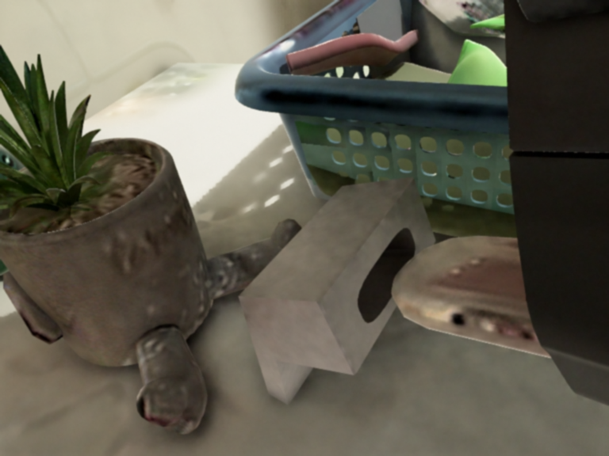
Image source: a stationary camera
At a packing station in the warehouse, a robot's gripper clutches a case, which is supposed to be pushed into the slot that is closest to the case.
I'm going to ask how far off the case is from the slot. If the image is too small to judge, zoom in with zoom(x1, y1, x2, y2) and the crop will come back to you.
zoom(340, 100, 600, 360)
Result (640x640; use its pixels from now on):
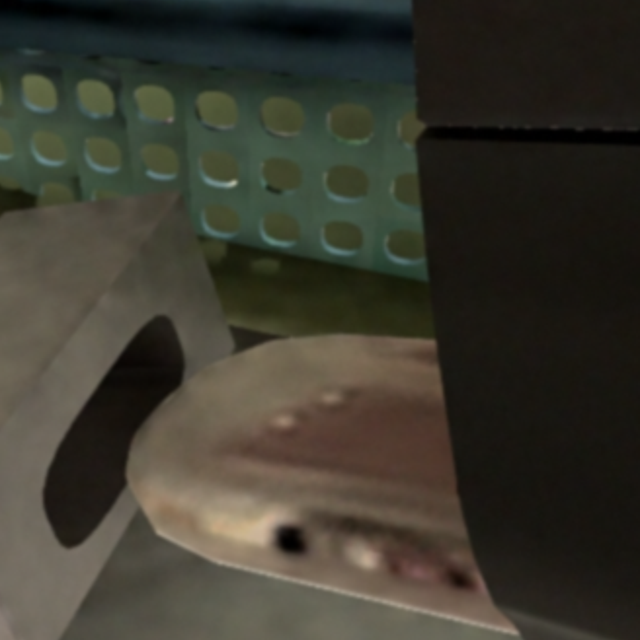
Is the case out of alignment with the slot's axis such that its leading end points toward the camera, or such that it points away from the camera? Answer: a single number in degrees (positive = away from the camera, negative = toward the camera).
6
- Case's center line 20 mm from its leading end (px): (314, 446)
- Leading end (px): (155, 423)
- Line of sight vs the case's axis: 55 degrees
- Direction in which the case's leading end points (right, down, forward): [-0.67, -0.05, 0.74]
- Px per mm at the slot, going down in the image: 8.4
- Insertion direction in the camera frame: [-0.75, 0.05, 0.66]
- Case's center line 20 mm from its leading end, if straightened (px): (324, 426)
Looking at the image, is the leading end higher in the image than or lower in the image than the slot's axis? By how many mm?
0.1 mm higher
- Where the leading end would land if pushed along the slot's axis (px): (120, 423)
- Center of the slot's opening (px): (120, 423)
